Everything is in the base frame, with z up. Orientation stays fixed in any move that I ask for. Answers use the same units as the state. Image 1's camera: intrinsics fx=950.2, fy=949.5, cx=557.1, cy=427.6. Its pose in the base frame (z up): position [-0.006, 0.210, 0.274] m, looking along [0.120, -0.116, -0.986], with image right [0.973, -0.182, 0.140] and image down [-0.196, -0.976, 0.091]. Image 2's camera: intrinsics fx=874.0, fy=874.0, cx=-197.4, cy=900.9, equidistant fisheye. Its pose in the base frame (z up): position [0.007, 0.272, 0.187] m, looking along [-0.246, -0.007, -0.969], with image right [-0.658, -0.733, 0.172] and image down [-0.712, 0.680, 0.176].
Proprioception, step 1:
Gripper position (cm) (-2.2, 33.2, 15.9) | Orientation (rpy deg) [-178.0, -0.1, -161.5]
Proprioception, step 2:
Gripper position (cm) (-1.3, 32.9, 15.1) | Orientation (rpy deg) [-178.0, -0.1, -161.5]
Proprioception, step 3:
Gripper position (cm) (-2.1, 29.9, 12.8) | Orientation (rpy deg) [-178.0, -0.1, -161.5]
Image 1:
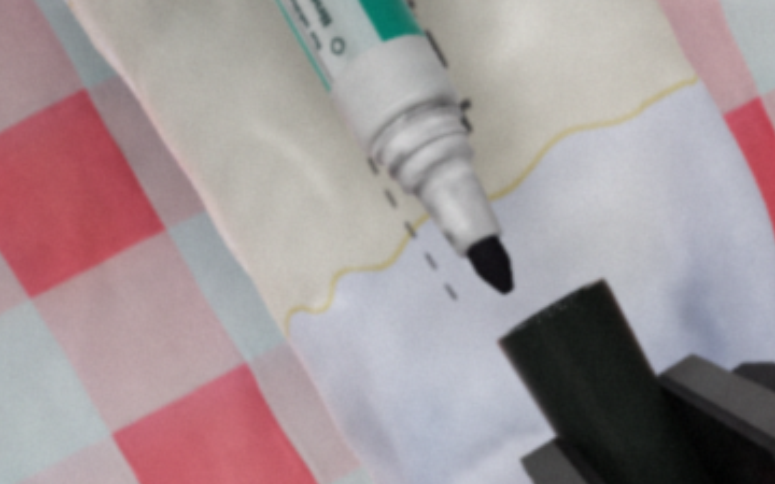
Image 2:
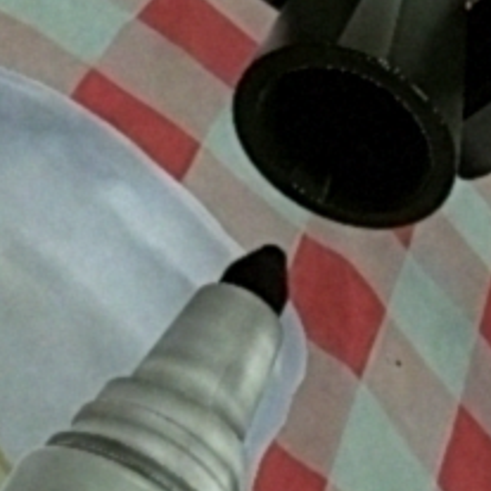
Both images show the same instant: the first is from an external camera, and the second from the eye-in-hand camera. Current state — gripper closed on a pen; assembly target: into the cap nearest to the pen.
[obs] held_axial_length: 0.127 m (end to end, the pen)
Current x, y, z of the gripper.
(-2.1, 29.9, 12.8)

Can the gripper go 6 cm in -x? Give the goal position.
(-8.1, 29.9, 12.8)
